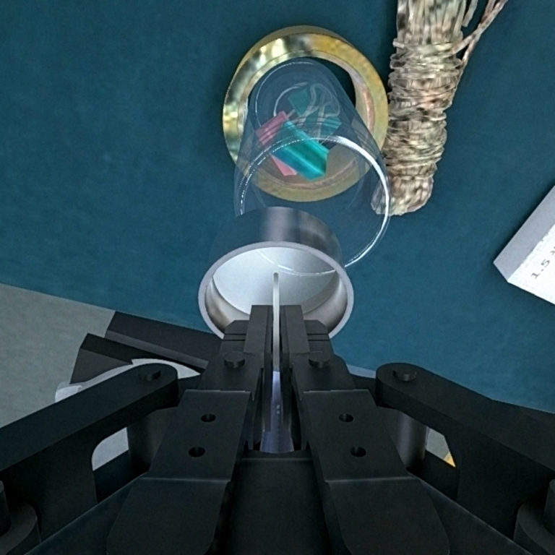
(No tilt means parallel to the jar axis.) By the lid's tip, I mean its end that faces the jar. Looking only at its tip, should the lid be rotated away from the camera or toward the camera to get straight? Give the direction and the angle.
Away from the camera, 10°
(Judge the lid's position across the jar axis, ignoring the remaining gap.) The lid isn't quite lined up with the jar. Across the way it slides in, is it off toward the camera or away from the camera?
away
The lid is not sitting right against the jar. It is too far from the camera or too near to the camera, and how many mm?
Too far from the camera, by 9 mm.
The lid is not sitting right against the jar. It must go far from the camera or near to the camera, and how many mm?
Near to the camera, by 9 mm.
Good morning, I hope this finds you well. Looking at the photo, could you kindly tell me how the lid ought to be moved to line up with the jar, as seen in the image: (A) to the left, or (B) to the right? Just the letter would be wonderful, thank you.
B
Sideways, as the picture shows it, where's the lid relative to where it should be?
Too far left
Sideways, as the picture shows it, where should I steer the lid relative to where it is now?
Further right
